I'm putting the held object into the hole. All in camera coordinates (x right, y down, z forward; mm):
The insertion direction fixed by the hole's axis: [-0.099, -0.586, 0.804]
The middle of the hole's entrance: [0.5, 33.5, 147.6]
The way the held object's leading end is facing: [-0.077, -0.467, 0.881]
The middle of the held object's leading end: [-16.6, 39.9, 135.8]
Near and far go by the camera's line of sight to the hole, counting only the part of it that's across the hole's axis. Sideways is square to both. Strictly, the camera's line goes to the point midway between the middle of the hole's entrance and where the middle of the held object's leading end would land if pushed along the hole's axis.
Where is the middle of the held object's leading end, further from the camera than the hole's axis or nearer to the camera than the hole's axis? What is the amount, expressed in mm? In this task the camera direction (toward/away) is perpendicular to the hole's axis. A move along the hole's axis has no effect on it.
2.0 mm nearer
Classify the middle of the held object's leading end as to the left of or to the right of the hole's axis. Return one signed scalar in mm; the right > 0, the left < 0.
-18.2
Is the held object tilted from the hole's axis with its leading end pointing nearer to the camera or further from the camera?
further
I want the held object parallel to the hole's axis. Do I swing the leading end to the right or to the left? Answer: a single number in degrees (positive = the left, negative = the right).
1.1
